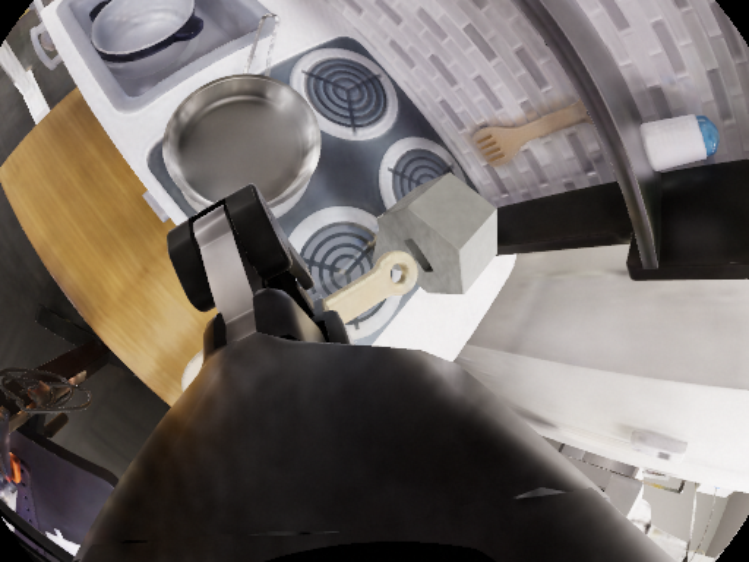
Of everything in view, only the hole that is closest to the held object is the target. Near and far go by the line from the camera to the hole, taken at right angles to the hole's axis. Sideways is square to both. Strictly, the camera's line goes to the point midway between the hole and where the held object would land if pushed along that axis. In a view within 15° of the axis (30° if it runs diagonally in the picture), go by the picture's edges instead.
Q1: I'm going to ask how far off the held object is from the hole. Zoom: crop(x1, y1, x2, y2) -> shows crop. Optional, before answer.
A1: crop(300, 190, 490, 380)
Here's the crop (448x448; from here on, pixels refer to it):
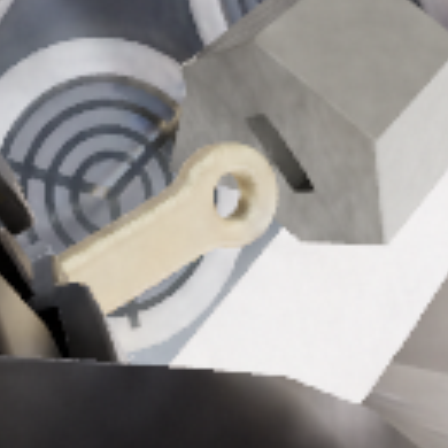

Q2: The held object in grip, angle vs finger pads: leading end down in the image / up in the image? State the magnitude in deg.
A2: 0°

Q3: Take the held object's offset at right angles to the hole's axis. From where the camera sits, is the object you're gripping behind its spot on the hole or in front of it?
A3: In front

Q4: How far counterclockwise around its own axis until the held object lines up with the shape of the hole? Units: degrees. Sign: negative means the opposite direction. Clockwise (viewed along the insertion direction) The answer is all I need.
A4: 4

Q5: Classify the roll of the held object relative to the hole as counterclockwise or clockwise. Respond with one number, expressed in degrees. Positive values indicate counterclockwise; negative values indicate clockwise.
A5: -4
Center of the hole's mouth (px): (280, 154)
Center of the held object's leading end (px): (265, 171)
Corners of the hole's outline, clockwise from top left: (243, 118), (265, 112), (317, 191), (293, 192)
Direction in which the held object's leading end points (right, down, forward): [0.81, -0.48, 0.35]
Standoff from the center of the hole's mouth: 13 mm
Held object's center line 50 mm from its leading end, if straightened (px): (138, 296)
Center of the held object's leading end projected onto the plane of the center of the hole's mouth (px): (293, 144)
